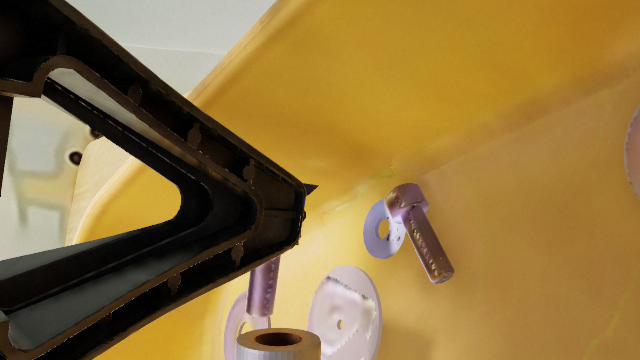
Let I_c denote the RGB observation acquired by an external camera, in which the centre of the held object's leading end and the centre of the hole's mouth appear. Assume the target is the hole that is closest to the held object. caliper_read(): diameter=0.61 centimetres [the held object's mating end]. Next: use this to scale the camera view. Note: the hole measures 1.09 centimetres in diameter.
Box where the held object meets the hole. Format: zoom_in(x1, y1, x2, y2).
zoom_in(150, 200, 310, 360)
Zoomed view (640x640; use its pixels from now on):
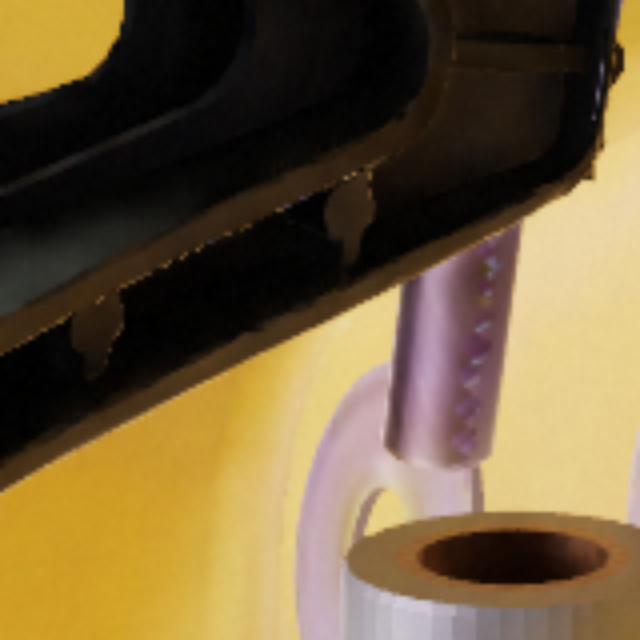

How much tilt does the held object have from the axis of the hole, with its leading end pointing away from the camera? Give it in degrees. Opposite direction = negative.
2

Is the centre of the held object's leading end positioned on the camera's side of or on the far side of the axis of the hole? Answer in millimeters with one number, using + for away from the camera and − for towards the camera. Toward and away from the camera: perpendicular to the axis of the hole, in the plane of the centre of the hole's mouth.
-6

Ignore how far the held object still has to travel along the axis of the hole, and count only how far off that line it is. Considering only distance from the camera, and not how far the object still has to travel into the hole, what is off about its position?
It is too close to the camera

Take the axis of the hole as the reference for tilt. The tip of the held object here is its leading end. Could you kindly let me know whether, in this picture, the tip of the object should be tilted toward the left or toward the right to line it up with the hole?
The tip should be tilted toward the right.

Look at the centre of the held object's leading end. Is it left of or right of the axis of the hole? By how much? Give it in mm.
4 mm left

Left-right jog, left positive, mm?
-4 mm
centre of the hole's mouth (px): (513, 556)
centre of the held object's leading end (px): (435, 456)
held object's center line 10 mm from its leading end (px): (458, 276)
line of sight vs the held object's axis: 74°
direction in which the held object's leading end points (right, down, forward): [-0.13, 0.99, 0.06]
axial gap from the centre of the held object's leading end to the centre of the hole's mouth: 7 mm
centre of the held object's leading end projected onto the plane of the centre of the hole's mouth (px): (434, 586)
